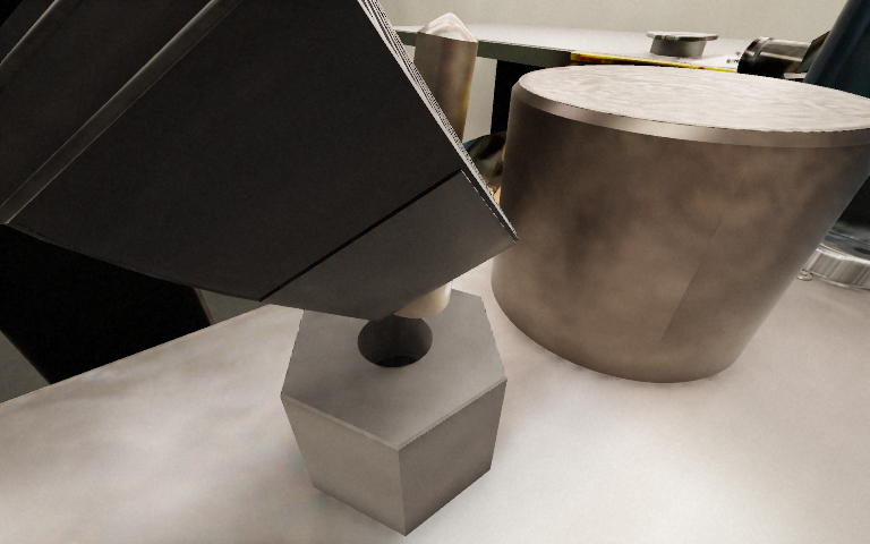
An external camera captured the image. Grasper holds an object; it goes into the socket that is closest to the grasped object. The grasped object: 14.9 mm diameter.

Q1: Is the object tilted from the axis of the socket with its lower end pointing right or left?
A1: left

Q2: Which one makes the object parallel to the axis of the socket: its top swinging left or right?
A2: left

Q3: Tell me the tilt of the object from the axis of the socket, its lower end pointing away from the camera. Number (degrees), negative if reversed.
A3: -1
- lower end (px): (410, 291)
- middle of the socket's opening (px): (395, 338)
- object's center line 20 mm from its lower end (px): (424, 193)
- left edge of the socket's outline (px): (357, 340)
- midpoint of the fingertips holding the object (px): (430, 245)
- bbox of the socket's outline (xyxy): [357, 312, 432, 367]
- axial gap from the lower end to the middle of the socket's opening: 13 mm
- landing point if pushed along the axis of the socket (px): (412, 339)
